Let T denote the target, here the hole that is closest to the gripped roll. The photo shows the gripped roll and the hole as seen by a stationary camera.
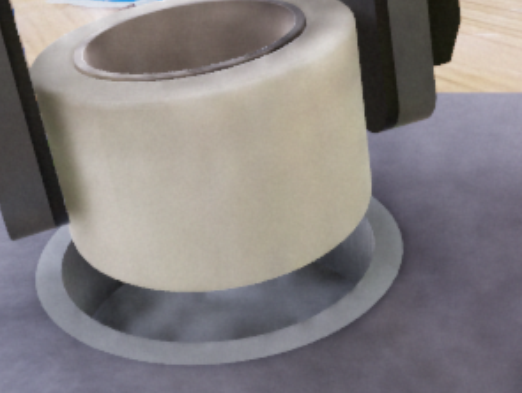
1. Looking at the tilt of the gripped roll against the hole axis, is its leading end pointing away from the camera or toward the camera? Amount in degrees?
away, 4°

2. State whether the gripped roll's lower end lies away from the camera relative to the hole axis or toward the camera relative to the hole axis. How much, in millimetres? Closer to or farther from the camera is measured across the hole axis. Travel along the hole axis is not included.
away, 1.5 mm

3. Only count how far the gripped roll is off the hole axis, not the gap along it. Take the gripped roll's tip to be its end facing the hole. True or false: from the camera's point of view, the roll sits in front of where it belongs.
False

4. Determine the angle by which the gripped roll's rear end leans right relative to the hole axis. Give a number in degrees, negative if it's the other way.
-3

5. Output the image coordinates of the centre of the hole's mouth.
(214,239)

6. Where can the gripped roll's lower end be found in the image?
(217,195)

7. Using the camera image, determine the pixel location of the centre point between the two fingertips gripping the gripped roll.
(202,113)

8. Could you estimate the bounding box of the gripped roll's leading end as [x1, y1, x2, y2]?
[71, 127, 371, 294]

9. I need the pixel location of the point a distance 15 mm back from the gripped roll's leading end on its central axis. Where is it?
(198,92)

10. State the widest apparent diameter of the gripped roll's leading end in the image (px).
303 px

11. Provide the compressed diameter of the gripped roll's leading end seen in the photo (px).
161 px

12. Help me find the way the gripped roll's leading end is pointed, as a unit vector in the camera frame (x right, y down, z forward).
[0.18, 0.93, 0.32]

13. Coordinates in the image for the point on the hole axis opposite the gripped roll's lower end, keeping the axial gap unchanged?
(209,201)

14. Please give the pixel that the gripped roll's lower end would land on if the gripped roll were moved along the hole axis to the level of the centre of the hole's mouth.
(222,233)

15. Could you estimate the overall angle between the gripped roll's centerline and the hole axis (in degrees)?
5°
